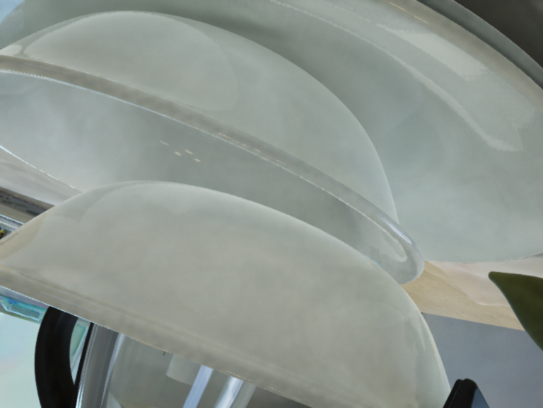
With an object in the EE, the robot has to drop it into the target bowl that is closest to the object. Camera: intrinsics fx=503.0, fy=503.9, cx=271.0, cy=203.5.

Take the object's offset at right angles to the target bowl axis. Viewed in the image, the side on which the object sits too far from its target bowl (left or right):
Right
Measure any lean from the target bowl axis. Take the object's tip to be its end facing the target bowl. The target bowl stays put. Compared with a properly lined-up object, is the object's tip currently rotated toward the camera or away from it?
The tip is rotated 4° away from the camera.
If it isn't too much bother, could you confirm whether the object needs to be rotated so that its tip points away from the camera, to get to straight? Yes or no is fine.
No
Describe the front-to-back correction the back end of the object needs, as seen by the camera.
Leaning away from the camera
